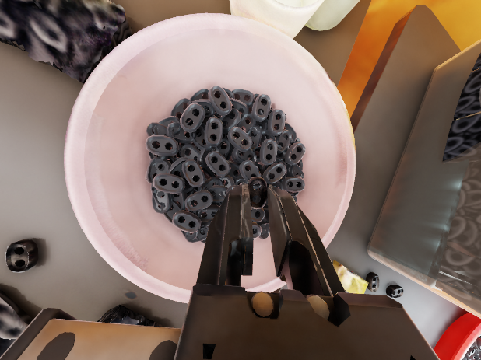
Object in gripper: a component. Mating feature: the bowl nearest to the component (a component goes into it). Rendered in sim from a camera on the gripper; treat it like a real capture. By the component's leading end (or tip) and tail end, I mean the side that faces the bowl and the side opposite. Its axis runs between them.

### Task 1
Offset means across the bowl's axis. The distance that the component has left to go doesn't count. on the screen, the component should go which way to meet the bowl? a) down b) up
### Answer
b

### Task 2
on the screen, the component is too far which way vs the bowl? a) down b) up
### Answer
a

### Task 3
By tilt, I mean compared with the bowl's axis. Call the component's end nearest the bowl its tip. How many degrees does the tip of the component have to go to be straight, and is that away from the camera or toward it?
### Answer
16°, toward the camera

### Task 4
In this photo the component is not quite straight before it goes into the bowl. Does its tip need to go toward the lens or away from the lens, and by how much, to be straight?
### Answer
Toward the lens, 16°

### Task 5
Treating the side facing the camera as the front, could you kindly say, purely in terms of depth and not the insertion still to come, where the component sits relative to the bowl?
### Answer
Behind it

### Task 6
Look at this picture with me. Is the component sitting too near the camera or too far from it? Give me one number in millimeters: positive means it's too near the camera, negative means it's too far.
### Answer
-10 mm

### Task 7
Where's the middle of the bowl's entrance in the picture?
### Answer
(242, 166)

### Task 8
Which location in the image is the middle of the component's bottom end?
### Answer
(256, 192)

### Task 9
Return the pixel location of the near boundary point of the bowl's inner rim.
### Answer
(89, 149)

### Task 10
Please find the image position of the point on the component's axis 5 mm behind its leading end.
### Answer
(256, 193)

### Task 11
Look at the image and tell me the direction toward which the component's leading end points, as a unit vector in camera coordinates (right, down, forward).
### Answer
[0.05, -0.07, 1.00]

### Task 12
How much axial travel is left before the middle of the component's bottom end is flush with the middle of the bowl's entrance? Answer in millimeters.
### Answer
4 mm

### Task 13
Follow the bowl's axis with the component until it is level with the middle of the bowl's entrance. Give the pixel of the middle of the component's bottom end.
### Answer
(253, 191)
